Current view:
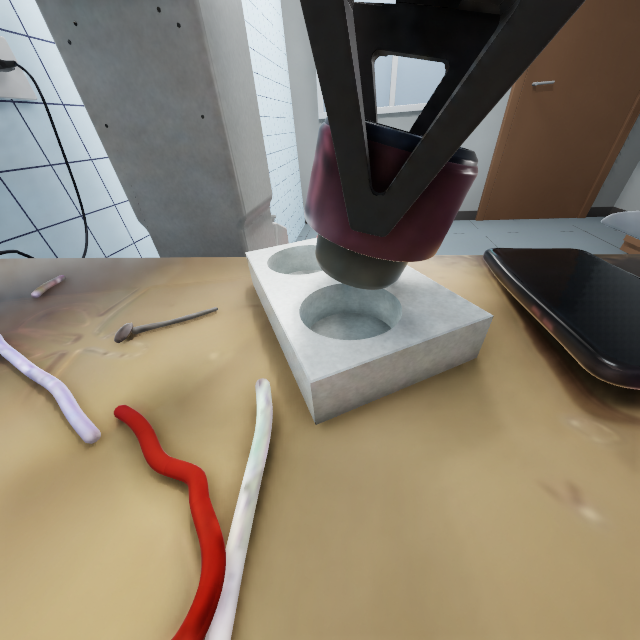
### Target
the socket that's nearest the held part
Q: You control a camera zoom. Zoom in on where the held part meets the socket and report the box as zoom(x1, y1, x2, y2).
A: zoom(150, 30, 510, 390)
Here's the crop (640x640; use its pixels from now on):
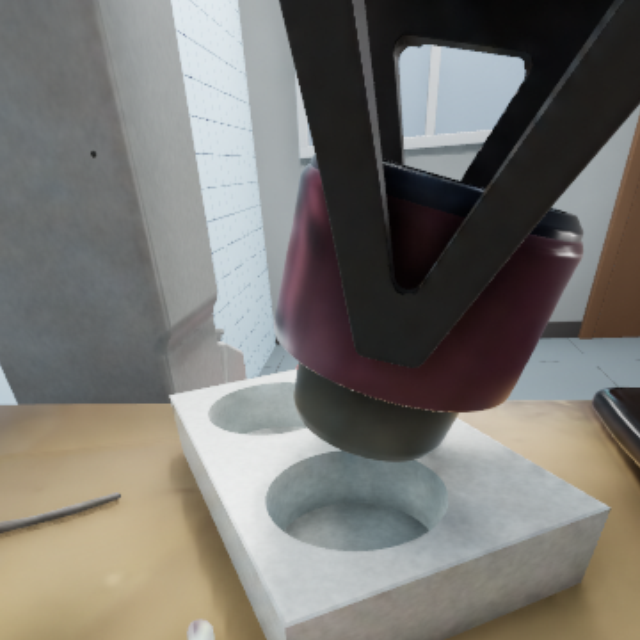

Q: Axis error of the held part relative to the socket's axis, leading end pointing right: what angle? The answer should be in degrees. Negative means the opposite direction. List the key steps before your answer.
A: Leading end at (365, 422)
50 mm back along its center line: (425, 250)
If it were straight, that would be at (368, 243)
The difference has a component of 56.4 px right
At about 4.0 px/mm, that's 56.4 / 4.0 = 14.1 mm
Its back end leans asin(14.1 / 50) = 16° that way, so its leading end points left
Final answer: -16

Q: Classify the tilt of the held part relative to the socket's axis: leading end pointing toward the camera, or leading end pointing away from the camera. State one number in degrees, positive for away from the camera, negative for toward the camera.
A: +2

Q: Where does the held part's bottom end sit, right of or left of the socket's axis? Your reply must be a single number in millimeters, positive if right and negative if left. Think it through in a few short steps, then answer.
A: Leading end at (365, 422), socket at (355, 492)
Gap along the axis ≈ 13.9 mm
Pushed straight in, it lands at (365, 460)
Its miss has a component of 9.5 px right
Scale that way ≈ 3.13 px/mm
Offset = 9.5 / 3.13 = 3.0 mm
Final answer: +3.0

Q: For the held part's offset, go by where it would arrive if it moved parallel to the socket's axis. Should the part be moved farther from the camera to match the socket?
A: No

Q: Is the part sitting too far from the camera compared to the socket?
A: Yes

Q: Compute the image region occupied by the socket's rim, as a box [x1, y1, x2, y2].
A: [265, 449, 448, 551]

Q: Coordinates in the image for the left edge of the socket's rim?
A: (266, 492)

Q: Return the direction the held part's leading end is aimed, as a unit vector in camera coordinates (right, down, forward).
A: [-0.21, 0.74, 0.63]

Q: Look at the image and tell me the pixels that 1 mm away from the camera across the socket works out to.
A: 1.8

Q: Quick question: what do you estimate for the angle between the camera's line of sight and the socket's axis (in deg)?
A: 56°
